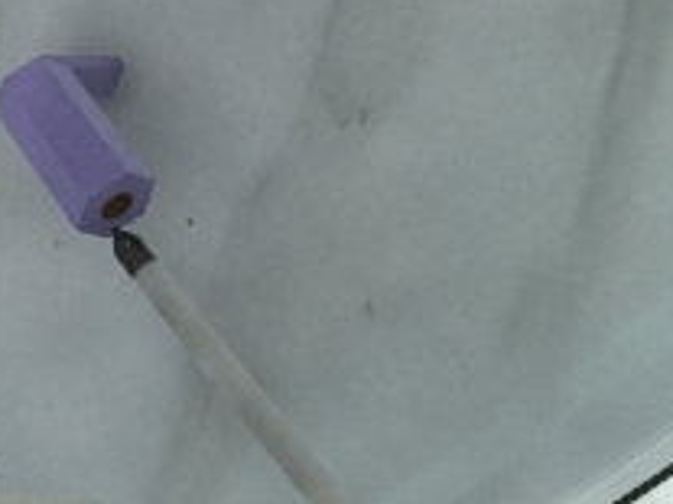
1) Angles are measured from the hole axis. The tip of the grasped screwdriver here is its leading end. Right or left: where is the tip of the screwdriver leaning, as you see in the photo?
left

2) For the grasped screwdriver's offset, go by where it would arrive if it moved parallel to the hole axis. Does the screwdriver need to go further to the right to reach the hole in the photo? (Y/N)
Y

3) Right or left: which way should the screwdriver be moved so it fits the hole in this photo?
right

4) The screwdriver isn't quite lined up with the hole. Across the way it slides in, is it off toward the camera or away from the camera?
away
